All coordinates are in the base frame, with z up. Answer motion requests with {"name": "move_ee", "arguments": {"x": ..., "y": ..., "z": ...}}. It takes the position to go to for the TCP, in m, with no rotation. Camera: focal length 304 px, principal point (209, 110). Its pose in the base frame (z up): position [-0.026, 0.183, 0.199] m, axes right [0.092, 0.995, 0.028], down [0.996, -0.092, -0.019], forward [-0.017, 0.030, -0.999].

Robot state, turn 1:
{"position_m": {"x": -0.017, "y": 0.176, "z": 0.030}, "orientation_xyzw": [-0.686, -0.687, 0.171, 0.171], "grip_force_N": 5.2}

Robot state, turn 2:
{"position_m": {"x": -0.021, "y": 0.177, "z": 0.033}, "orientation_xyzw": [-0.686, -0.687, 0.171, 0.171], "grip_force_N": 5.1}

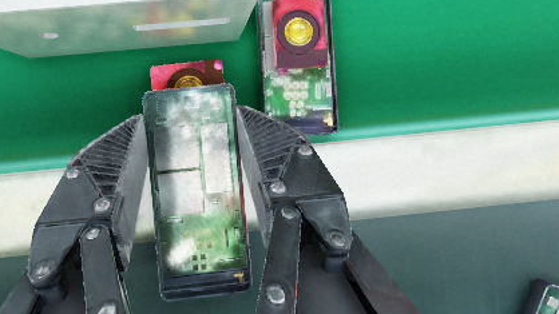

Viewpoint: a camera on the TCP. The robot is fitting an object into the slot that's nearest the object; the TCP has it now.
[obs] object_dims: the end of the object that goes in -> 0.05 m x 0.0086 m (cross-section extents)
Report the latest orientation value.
[-0.686, -0.687, 0.171, 0.171]

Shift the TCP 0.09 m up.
{"name": "move_ee", "arguments": {"x": -0.021, "y": 0.177, "z": 0.123}}

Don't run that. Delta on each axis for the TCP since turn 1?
{"x": -0.004, "y": 0.001, "z": 0.003}
